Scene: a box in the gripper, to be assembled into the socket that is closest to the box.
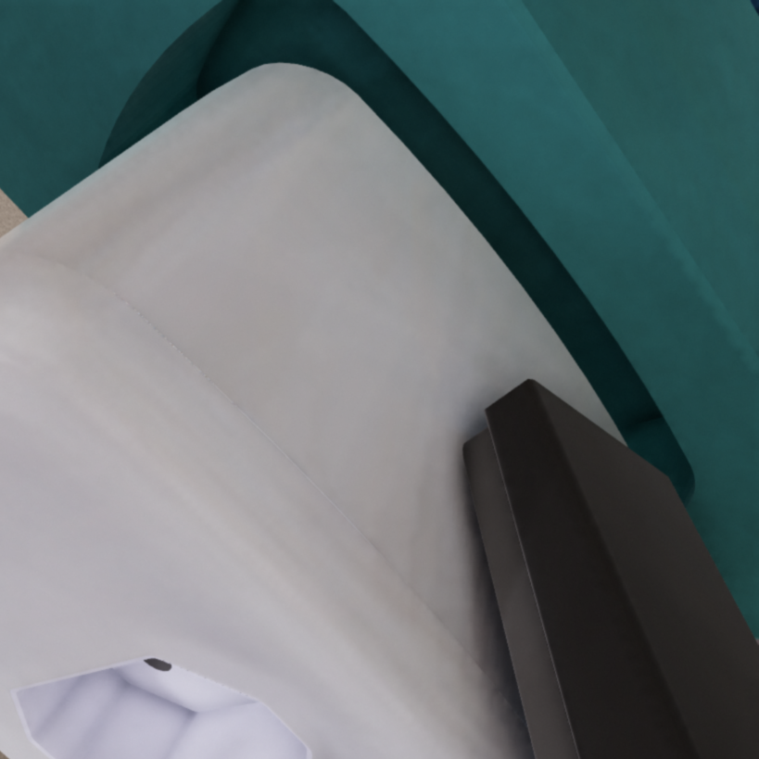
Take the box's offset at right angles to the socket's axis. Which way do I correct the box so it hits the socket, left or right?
left
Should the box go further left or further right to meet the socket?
left
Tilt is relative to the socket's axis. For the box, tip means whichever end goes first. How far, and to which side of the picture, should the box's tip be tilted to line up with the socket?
3° to the right
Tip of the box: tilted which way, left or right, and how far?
3° to the left
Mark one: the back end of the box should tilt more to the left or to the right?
left
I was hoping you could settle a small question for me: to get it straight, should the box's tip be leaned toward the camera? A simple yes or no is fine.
Yes
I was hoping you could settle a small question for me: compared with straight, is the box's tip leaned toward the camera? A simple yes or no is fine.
No
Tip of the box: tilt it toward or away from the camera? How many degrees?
Toward, 15°
